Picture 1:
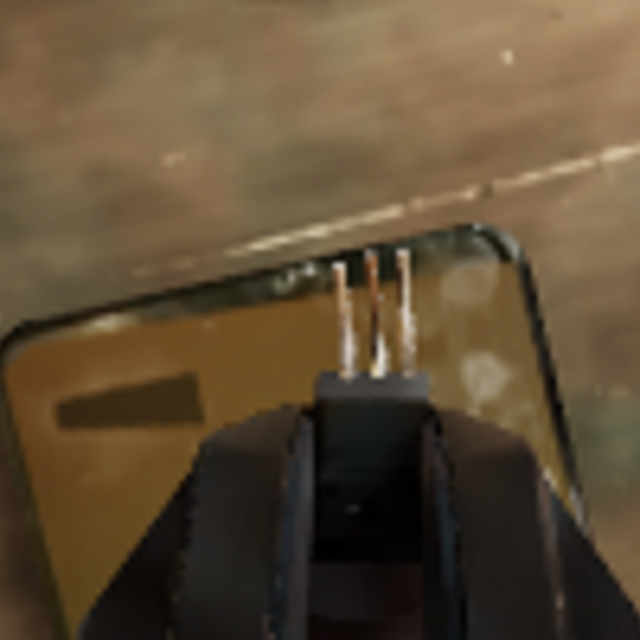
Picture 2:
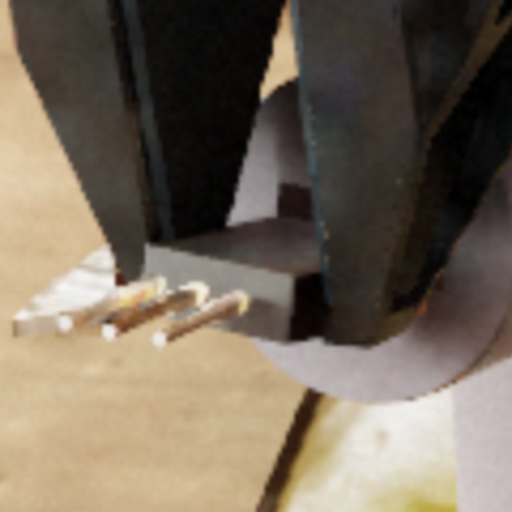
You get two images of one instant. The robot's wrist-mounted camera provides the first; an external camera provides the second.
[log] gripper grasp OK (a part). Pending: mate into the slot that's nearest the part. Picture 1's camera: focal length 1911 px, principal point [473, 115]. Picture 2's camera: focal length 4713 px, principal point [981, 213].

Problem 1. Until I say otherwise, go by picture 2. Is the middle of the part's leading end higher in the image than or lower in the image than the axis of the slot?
Lower
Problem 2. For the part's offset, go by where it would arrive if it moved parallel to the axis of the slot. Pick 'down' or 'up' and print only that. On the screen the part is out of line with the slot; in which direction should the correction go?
up
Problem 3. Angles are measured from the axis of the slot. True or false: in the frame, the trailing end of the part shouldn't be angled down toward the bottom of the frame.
False
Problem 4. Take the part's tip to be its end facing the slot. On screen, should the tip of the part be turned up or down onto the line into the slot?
up
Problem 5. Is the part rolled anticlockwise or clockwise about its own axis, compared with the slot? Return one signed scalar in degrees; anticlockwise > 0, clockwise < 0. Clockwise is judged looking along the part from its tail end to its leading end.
1
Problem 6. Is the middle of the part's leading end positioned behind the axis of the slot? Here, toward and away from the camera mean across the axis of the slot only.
Yes
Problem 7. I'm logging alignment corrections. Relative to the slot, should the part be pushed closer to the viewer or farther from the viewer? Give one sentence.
It should be pushed closer to the viewer.
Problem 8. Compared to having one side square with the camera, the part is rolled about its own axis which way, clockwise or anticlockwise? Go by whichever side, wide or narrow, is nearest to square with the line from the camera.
Clockwise
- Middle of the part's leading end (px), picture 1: [360, 526]
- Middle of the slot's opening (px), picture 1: [361, 546]
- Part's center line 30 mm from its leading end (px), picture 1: [370, 269]
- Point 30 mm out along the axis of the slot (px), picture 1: [363, 279]
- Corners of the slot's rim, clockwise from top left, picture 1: [298, 530], [425, 531], [426, 562], [296, 562]
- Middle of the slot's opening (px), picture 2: [360, 236]
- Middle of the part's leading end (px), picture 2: [352, 263]
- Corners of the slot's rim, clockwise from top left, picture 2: [279, 181], [451, 218], [443, 292], [271, 255]
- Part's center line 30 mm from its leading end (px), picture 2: [120, 323]
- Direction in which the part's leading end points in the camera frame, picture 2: [0.34, -0.11, 0.93]
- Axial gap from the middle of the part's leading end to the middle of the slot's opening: 1.2 mm
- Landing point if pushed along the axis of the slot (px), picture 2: [360, 260]
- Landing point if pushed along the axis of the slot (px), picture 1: [360, 536]
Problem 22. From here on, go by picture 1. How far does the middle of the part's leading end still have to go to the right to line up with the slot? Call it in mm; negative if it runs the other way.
0.1
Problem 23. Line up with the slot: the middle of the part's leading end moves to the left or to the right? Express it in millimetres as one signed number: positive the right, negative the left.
0.1
